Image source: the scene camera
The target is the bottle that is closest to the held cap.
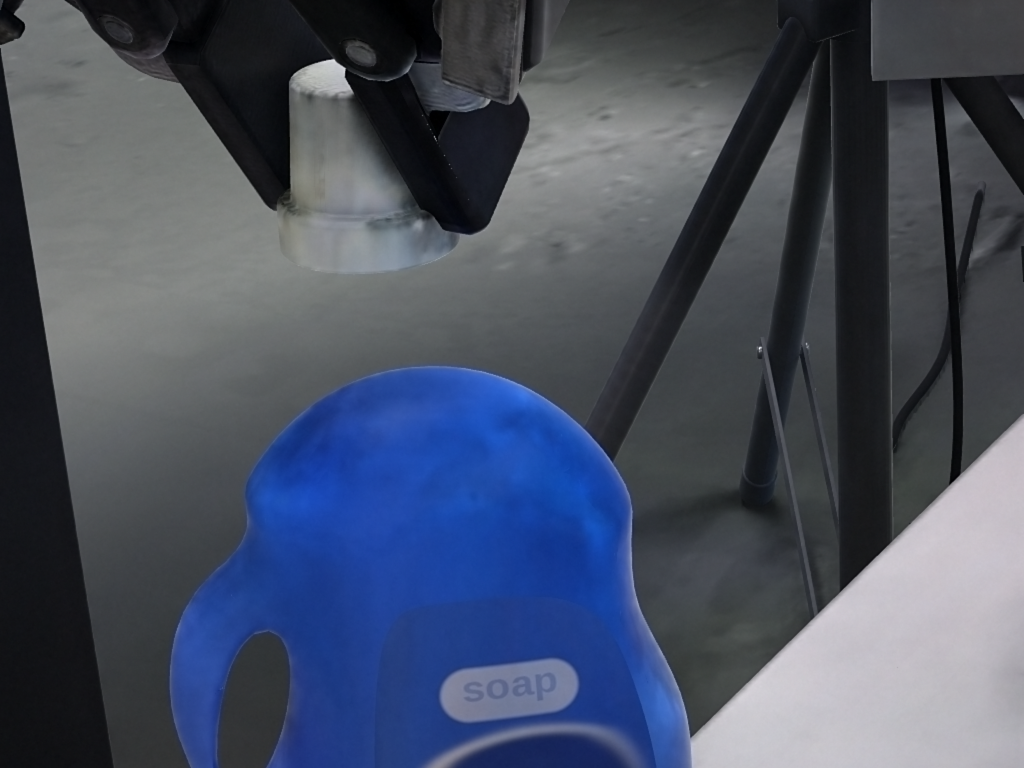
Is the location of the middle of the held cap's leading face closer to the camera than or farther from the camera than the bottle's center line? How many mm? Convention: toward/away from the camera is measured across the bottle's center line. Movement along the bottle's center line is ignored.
farther, 3.0 mm
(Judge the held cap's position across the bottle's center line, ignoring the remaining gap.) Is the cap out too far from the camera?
Yes
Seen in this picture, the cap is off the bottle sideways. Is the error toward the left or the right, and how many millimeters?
Toward the left, 4.0 mm
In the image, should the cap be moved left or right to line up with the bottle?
Right
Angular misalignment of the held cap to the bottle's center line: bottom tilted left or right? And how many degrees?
left, 1°
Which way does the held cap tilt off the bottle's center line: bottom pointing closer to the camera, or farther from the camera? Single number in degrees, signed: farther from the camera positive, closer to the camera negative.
-4
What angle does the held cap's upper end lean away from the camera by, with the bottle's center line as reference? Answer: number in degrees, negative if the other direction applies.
4
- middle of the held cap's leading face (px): [370, 244]
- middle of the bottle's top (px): [411, 382]
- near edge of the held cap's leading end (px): [372, 274]
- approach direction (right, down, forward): [0.06, 0.90, 0.43]
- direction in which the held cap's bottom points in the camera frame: [0.05, 0.93, 0.37]
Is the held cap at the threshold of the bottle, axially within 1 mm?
no
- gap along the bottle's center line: 20.5 mm
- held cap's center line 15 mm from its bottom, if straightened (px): [361, 144]
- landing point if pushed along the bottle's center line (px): [382, 375]
